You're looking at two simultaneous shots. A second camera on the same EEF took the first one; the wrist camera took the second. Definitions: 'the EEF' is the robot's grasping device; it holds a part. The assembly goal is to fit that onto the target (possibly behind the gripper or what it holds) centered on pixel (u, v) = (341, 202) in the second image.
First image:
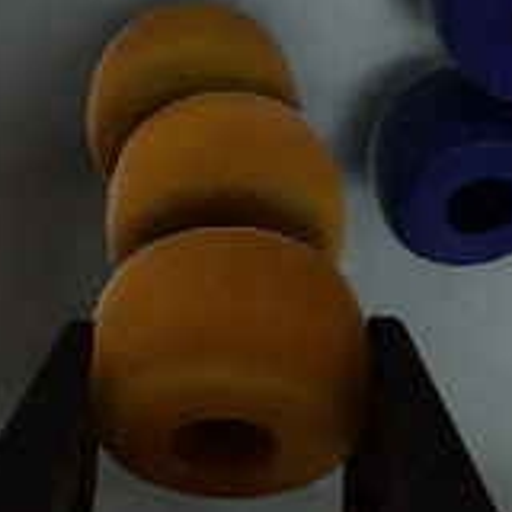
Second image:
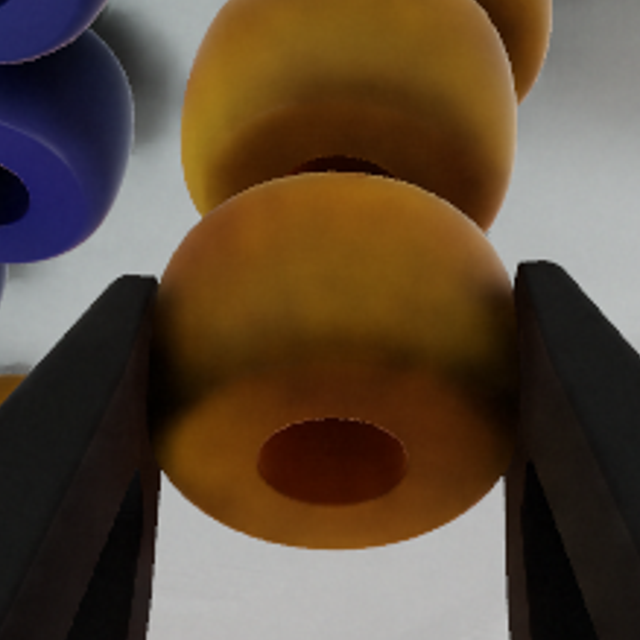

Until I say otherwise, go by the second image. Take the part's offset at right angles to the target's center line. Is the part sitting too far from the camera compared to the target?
Yes
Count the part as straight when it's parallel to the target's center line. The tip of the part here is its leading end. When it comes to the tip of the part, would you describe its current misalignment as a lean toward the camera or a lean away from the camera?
Away
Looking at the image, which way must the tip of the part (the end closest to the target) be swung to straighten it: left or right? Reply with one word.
right
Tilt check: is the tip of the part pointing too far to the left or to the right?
left
